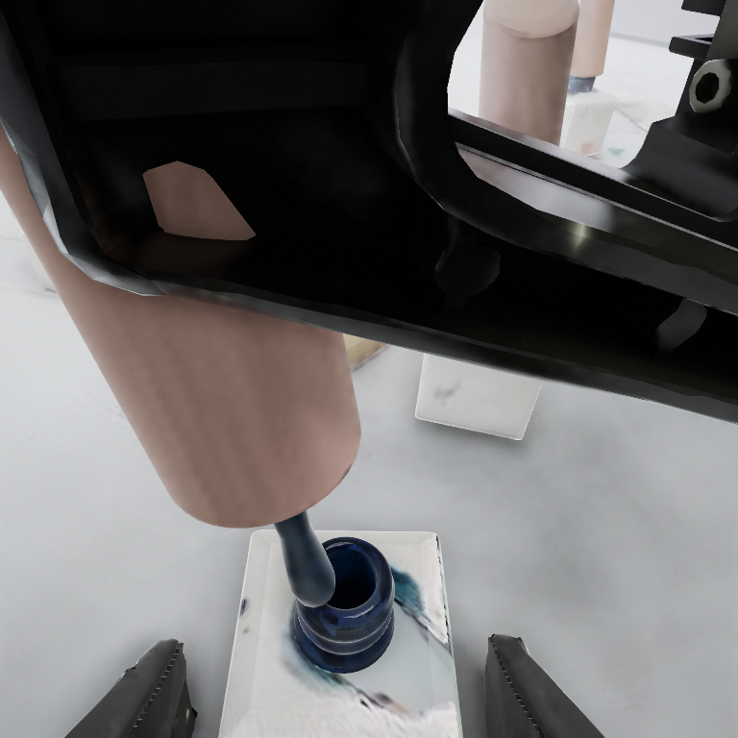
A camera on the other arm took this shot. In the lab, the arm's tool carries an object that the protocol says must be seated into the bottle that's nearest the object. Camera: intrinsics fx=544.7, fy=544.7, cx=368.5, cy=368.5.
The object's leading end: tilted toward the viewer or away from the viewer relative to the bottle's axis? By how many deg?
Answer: 1° toward
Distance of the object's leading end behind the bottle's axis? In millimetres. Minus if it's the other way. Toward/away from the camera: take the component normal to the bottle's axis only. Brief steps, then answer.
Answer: Leading end at (317, 592), bottle at (345, 575)
Gap along the axis ≈ 4.7 mm
Pushed straight in, it lands at (318, 610)
Its miss has a component of 34.4 px toward the viewer
Scale that way ≈ 8.32 px/mm
Offset = 34.4 / 8.32 = 4.1 mm
So: -4.1
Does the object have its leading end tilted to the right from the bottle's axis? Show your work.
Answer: Leading end at (317, 592)
30 mm back along its center line: (247, 397)
If it were straight, that would be at (308, 401)
The difference has a component of 62.2 px to the left
At about 14.0 px/mm, that's 62.2 / 14.0 = 4.4 mm
Its upper end leans asin(4.4 / 30) = 8° that way, so its leading end points to the right
So: Yes
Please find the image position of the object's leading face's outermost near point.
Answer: (316, 612)
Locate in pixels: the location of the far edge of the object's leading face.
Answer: (317, 572)
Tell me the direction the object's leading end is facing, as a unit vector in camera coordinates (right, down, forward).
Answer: [0.11, 0.74, 0.66]
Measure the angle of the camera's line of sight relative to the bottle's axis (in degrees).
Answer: 26
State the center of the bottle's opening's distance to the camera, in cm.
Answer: 7.0 cm
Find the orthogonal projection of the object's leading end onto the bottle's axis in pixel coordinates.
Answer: (346, 556)
